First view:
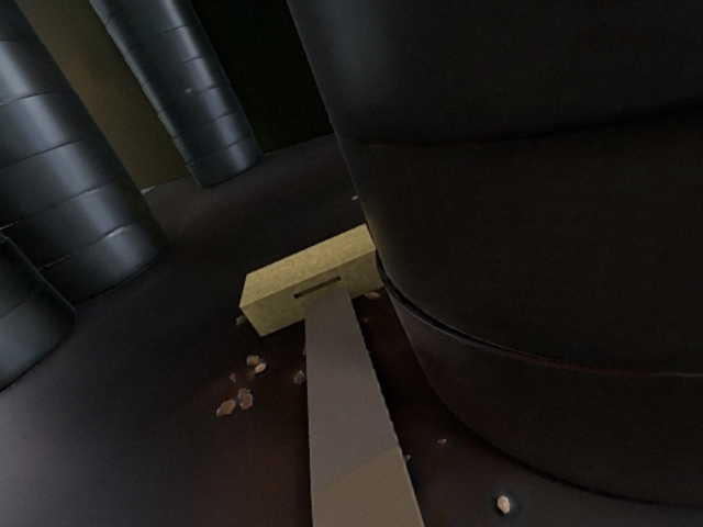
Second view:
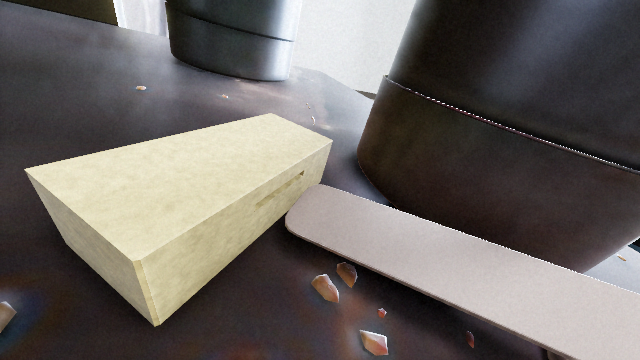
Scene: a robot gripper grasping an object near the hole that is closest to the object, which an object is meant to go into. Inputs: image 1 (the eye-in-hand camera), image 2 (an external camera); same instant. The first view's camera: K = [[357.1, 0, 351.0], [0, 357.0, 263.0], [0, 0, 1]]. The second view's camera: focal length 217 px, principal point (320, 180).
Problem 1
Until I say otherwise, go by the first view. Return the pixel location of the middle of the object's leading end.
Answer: (324, 296)
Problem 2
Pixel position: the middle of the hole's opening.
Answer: (317, 287)
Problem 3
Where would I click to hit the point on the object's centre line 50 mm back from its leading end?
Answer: (333, 344)
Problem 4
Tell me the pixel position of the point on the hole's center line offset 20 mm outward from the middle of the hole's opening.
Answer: (319, 306)
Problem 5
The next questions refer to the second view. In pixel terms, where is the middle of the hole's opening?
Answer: (283, 187)
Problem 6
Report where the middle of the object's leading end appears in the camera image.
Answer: (297, 200)
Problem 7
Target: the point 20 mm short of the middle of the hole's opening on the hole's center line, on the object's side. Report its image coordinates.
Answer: (330, 213)
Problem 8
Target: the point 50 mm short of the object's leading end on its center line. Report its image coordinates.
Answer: (433, 254)
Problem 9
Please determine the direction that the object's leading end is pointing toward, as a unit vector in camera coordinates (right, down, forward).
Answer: [-0.91, -0.32, 0.28]
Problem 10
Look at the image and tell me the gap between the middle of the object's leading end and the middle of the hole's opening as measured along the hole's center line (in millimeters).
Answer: 5.6 mm
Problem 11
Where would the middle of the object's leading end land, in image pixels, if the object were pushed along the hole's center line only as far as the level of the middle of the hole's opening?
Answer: (285, 194)
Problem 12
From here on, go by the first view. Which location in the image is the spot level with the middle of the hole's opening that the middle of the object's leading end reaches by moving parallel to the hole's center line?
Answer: (324, 291)
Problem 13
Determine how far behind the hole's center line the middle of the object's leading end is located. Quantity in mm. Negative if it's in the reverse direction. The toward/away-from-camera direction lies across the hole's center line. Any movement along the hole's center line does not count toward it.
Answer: 3.4
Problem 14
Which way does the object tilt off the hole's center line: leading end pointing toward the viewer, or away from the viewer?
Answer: Away
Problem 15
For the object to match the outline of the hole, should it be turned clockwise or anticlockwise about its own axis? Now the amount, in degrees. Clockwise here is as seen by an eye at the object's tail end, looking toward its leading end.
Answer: Clockwise, 8.1 deg
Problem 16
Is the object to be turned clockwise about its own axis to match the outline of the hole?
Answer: Yes
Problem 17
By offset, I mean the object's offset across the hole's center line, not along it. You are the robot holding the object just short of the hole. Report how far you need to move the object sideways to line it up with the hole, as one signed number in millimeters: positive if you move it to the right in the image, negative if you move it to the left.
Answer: -3.9 mm
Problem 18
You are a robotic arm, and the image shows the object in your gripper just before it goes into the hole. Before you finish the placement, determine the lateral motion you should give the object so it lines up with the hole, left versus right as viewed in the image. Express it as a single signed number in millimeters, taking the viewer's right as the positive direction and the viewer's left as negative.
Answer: -3.9 mm
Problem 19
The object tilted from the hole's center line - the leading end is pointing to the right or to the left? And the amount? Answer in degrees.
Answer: Left, 1.0 deg
